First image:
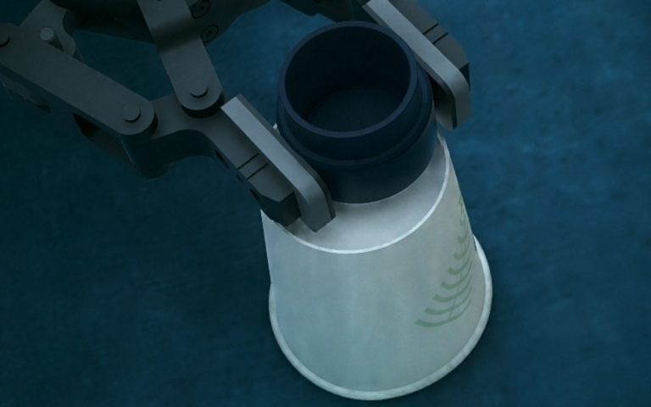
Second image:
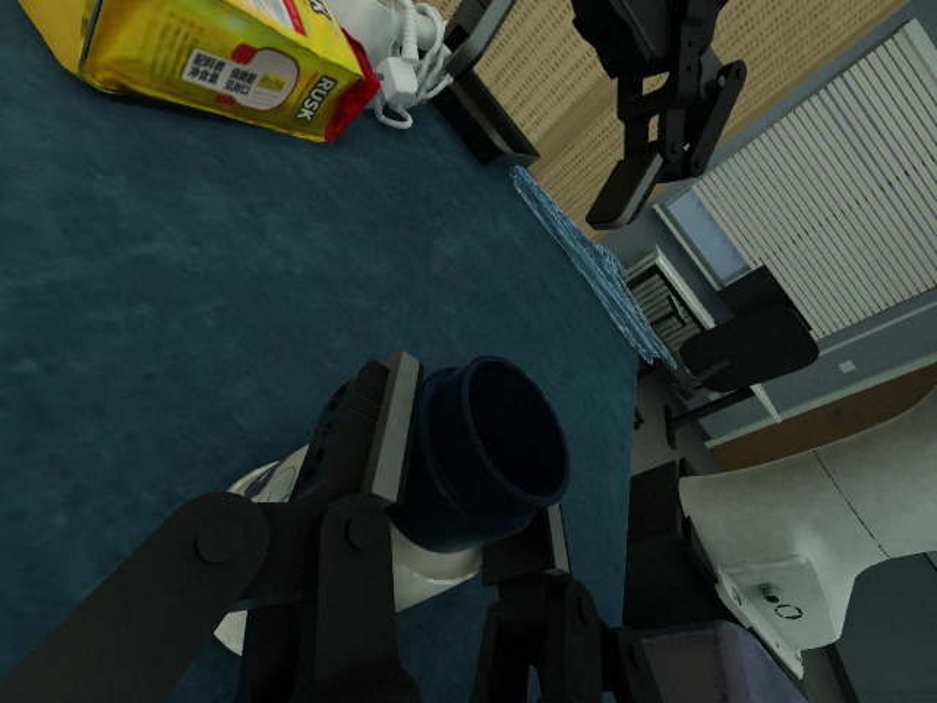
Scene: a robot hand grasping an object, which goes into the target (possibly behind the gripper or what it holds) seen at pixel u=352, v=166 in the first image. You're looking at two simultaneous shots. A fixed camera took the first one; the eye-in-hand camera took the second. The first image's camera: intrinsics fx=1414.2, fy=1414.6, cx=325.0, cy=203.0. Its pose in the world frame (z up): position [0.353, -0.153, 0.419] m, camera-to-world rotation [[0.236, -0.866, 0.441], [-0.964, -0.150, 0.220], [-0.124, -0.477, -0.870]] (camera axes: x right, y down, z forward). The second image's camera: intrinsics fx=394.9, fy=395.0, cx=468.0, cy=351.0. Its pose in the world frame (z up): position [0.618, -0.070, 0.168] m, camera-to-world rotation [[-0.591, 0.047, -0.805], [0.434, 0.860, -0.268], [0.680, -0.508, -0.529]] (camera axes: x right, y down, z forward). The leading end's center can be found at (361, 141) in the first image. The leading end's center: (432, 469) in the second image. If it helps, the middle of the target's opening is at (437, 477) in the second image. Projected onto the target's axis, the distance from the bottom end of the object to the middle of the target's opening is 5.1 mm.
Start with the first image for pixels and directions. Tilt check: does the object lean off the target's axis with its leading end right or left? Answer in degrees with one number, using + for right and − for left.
1
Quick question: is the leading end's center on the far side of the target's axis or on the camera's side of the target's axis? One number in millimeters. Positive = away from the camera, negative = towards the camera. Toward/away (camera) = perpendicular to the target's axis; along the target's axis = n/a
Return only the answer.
4.3
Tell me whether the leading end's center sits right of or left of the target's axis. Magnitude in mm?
4.0 mm right
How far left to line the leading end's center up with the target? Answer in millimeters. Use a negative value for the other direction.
4.0
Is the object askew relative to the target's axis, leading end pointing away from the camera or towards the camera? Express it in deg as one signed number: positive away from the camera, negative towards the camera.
-1
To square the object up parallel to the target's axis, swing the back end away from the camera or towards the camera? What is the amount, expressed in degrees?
1° towards
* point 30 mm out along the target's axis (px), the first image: (339, 108)
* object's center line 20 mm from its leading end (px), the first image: (352, 101)
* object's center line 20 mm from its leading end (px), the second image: (486, 442)
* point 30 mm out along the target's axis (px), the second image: (516, 435)
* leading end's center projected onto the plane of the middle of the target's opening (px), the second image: (421, 476)
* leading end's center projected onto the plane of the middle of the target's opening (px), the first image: (363, 150)
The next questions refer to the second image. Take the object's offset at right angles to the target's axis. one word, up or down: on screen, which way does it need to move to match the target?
down
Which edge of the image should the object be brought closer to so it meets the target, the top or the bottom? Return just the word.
bottom
